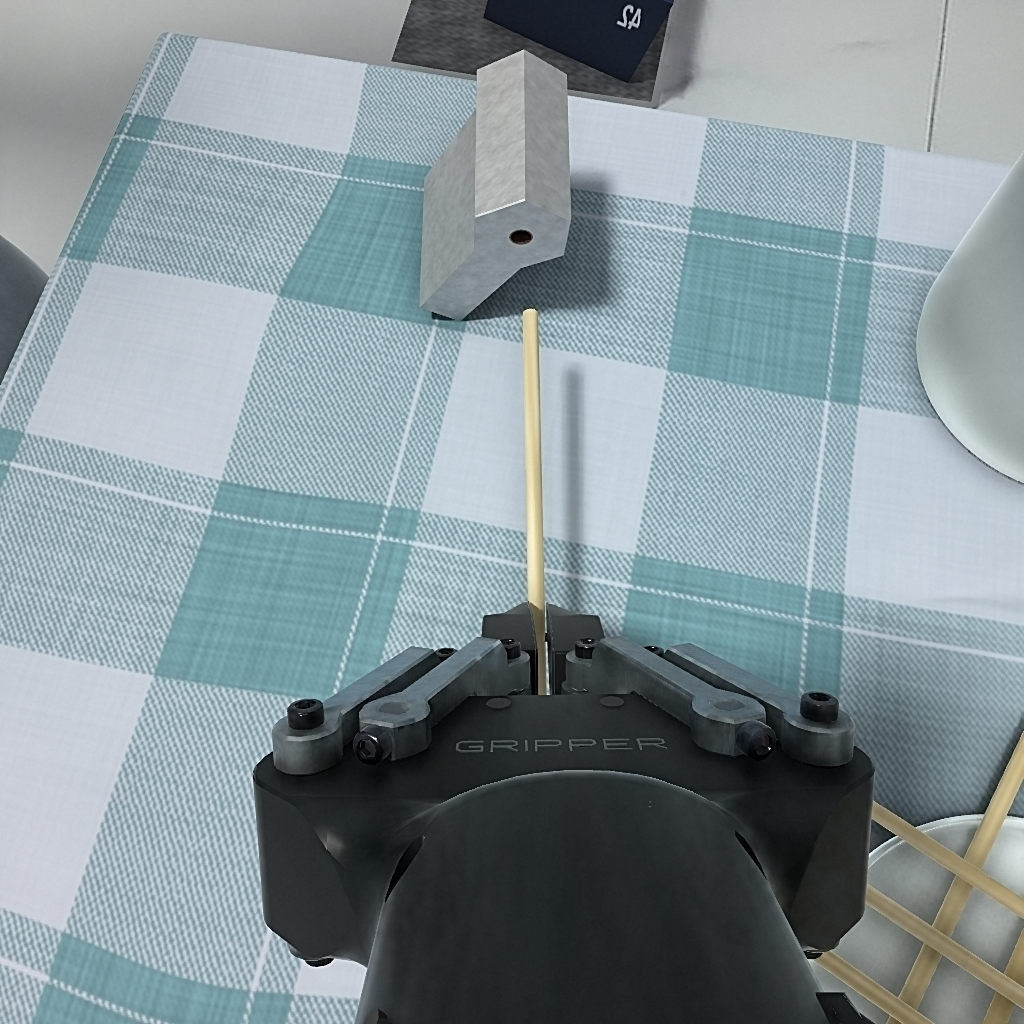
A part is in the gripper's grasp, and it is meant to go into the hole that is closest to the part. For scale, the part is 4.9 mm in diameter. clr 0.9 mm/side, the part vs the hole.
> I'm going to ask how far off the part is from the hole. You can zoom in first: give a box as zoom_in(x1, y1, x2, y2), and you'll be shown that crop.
zoom_in(420, 160, 650, 390)
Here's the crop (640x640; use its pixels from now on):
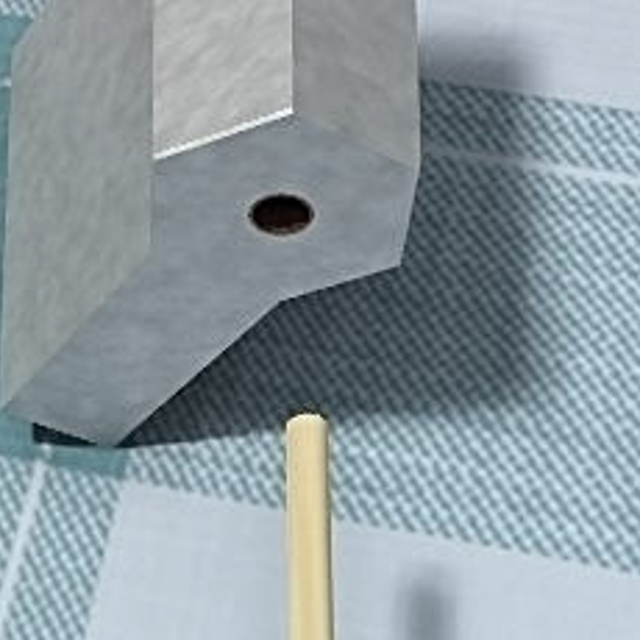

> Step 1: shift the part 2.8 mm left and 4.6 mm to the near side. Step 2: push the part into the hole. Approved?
No. Swing the part's back end 5° to the near side, pivoting on its leading end. Then make that move, and push it straight in.

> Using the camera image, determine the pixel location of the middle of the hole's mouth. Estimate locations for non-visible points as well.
(281, 214)

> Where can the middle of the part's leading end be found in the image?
(307, 422)

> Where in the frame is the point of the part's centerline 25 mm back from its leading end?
(311, 623)

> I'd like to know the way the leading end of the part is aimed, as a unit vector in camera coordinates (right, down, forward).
[-0.01, -0.97, 0.23]

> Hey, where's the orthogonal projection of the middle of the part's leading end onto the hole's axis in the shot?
(282, 400)

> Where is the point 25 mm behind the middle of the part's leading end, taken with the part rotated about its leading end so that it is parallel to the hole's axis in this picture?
(309, 615)

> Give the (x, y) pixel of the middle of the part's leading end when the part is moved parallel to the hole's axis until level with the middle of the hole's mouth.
(305, 239)
